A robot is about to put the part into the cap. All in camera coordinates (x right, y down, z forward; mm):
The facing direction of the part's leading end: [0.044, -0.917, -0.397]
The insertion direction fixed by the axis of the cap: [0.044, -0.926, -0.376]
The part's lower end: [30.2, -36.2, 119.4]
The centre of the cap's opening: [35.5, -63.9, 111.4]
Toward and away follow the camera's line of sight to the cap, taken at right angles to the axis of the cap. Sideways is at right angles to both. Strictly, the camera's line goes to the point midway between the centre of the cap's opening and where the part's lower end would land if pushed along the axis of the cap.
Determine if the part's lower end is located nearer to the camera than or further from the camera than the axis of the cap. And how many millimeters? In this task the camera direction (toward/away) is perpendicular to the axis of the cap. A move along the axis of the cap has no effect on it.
nearer, 4 mm
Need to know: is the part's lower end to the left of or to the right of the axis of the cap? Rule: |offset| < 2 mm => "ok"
left
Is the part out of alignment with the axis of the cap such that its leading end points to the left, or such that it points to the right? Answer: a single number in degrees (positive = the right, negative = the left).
0.3
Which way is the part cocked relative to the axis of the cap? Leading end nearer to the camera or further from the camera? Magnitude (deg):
nearer, 1.3°
